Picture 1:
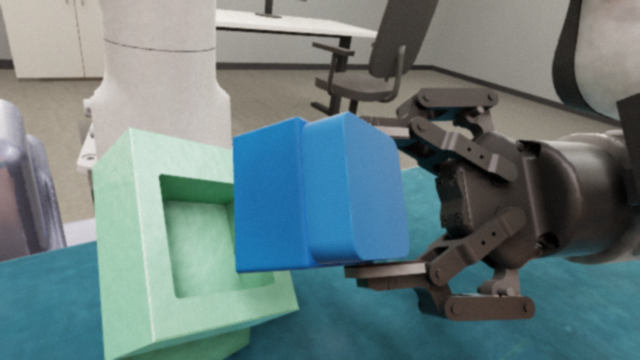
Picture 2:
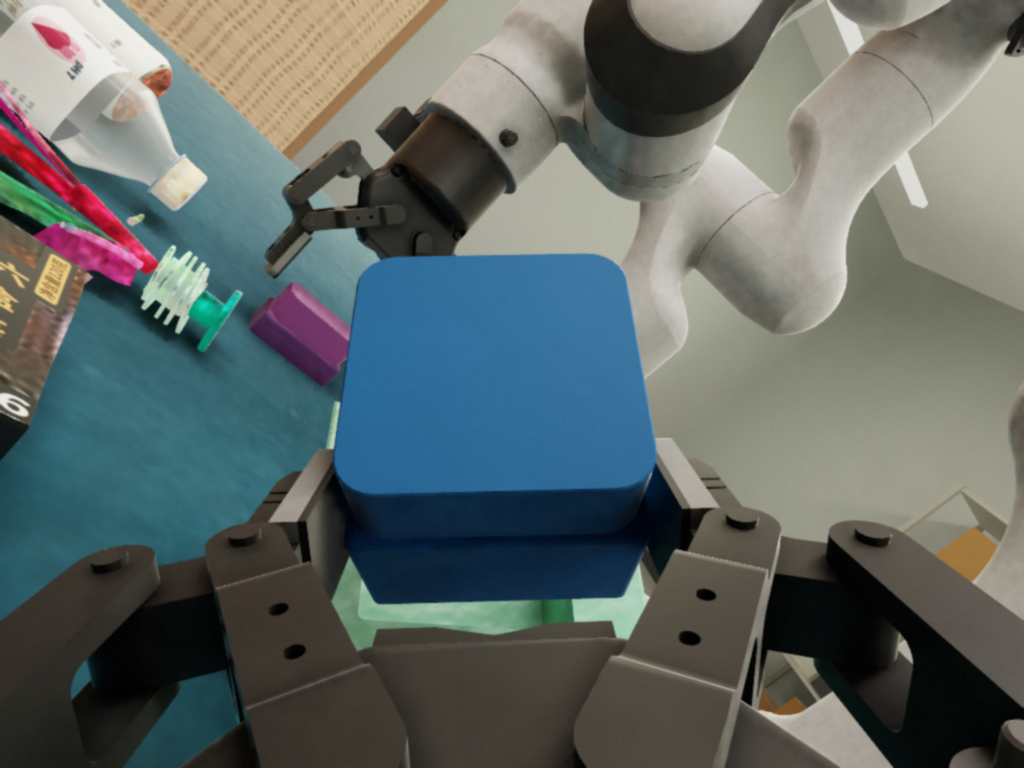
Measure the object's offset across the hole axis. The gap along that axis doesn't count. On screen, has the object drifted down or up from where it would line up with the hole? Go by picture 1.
Down
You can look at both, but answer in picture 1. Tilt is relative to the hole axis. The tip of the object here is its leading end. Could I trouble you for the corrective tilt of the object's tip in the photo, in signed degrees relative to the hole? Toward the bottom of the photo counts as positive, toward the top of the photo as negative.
+16°
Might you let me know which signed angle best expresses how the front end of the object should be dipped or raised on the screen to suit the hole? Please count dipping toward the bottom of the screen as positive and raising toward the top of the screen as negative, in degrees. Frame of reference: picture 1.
+16°
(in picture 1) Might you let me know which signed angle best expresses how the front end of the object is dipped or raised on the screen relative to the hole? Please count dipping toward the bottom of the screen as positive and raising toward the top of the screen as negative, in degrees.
-16°
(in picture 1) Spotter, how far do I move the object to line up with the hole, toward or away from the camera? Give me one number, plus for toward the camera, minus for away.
+8 mm
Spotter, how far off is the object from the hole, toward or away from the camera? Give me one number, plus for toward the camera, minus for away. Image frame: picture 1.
-8 mm
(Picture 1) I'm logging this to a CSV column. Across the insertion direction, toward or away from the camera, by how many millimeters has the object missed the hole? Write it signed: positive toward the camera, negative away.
-8
